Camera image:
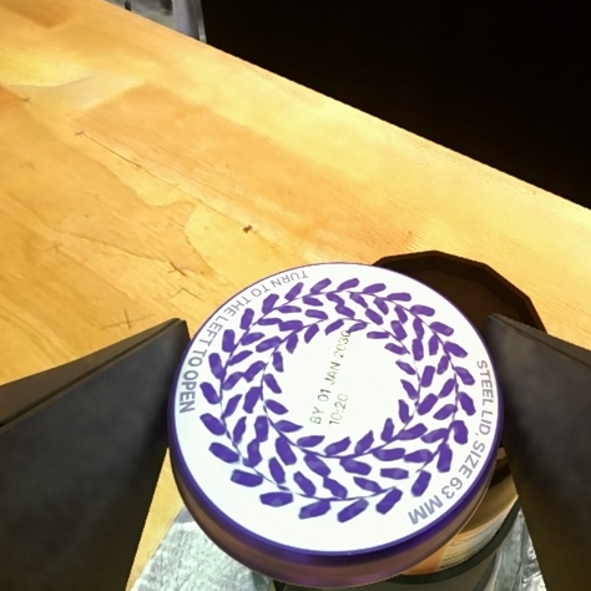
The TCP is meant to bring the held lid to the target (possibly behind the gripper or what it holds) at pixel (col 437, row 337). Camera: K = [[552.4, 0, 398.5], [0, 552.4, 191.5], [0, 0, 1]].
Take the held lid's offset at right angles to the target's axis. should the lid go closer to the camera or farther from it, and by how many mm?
farther from the camera, 26.7 mm
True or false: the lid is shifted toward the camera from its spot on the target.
True
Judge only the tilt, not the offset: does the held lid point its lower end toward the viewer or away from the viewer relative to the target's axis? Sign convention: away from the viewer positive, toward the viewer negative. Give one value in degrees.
-6
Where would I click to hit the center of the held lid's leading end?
[340, 401]
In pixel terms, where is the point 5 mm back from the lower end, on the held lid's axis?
[341, 388]
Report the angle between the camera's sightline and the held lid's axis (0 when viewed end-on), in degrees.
32°
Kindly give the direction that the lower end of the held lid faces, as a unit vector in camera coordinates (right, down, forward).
[-0.10, 0.79, 0.60]
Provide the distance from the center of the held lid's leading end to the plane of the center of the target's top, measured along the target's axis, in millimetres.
11.6 mm
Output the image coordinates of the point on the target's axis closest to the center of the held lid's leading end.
[443, 311]
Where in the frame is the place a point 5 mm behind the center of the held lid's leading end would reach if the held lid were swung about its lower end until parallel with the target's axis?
[340, 390]
